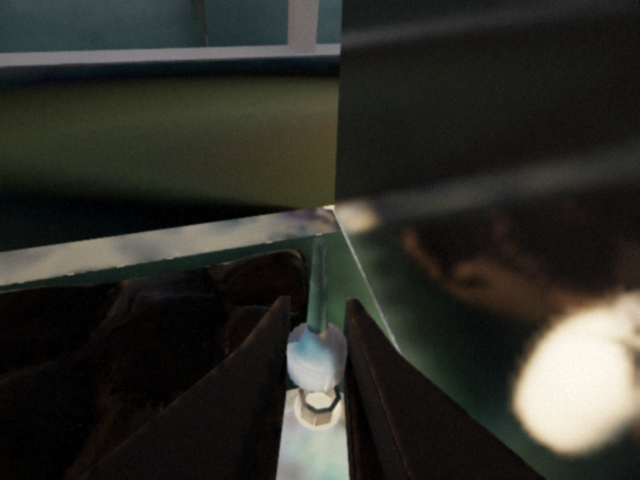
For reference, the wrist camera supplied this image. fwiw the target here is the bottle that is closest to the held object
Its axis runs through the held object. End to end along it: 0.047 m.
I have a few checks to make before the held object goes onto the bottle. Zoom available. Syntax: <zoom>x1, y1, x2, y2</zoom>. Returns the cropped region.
<zoom>230, 230, 460, 460</zoom>
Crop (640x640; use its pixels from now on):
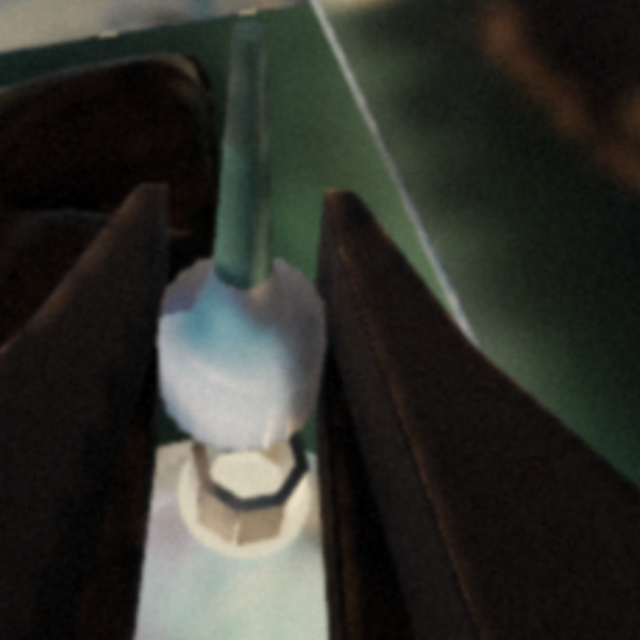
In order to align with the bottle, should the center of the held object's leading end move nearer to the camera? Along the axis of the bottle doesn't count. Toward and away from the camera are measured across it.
Yes
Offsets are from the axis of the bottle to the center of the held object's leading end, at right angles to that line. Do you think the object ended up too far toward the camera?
No
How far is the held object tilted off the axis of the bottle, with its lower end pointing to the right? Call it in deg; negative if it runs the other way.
3
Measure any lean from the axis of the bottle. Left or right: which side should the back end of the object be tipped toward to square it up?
Right
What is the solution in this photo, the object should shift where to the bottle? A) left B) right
B
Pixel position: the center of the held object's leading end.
(240, 376)
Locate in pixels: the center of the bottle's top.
(249, 455)
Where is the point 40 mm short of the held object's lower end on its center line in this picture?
(246, 93)
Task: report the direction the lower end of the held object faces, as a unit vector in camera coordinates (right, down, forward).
[-0.02, 0.73, 0.68]
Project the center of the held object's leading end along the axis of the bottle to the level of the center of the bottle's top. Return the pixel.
(231, 438)
